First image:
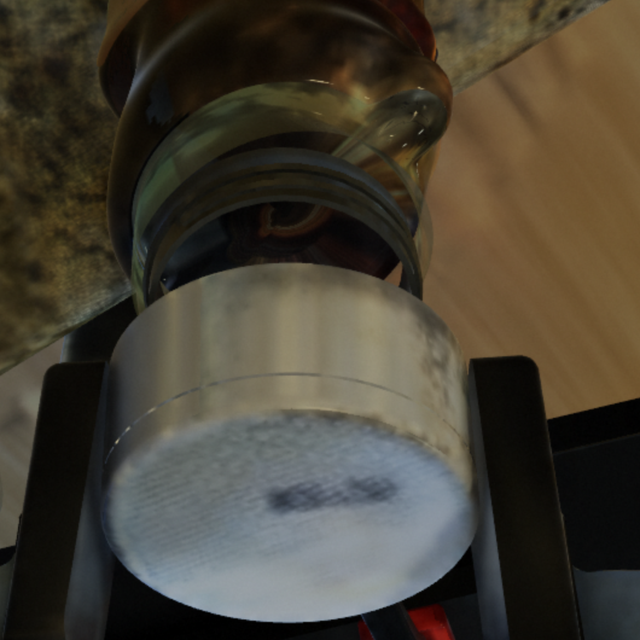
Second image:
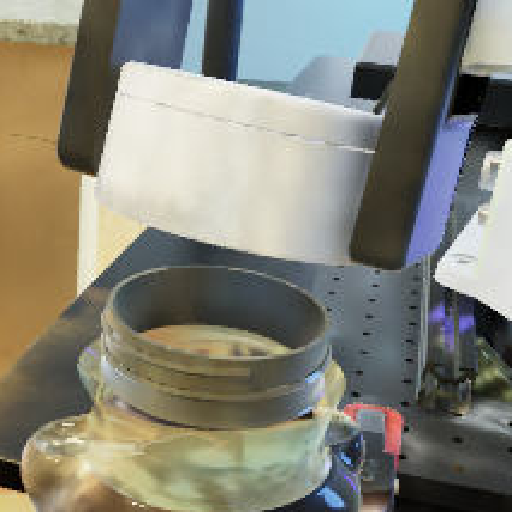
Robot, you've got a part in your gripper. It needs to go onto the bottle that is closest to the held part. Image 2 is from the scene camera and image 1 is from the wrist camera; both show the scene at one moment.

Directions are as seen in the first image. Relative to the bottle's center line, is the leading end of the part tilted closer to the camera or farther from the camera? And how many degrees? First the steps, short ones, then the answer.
If it were straight, the part would be seen about 38° from end-on
It's seen about 50° from end-on
Its tail end leans 50 - 38 = 12° farther from the camera, so its leading end points closer to the camera
Answer: Closer, 12°

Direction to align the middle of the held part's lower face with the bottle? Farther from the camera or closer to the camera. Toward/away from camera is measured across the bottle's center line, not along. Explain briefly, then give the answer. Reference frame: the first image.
The first image: leading end at (286, 387), bottle at (283, 312)
The second image: leading end at (233, 224), bottle at (219, 307)
Let g be the gap along the axis, d the offset away from the first image's camera, and s the offset to the right in the first image
s ≈ -0.1 mm
In the first image it looks 8.5 mm out along the axis: 0.57 g + 0.82 d = 8.5
In the second image it looks 12.1 mm out along the axis: 0.91 g + 0.37 d + 0.17 s = 12.1
Solving: g = 12.7 mm, d = 1.5 mm
Answer: Closer

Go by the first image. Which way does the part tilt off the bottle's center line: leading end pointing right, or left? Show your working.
Leading end at (286, 387)
10 mm back along its center line: (288, 458)
If it were straight, that would be at (289, 444)
The difference has a component of 2.7 px left
At about 9.22 px/mm, that's 2.7 / 9.22 = 0.3 mm
Its tail end leans asin(0.3 / 10) = 2° that way, so its leading end points right
Answer: Right

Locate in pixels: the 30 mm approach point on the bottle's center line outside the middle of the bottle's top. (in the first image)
(293, 479)

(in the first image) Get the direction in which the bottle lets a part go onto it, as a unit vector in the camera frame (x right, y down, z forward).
[0.00, -0.53, 0.85]

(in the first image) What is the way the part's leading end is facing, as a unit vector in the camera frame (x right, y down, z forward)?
[0.01, -0.70, 0.71]

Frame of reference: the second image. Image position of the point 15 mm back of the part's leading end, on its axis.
(258, 120)

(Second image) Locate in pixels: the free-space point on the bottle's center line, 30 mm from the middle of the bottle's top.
(241, 105)

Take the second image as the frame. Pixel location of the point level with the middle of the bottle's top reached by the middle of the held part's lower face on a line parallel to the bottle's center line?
(224, 304)

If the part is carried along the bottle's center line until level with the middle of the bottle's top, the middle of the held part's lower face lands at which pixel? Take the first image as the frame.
(282, 323)
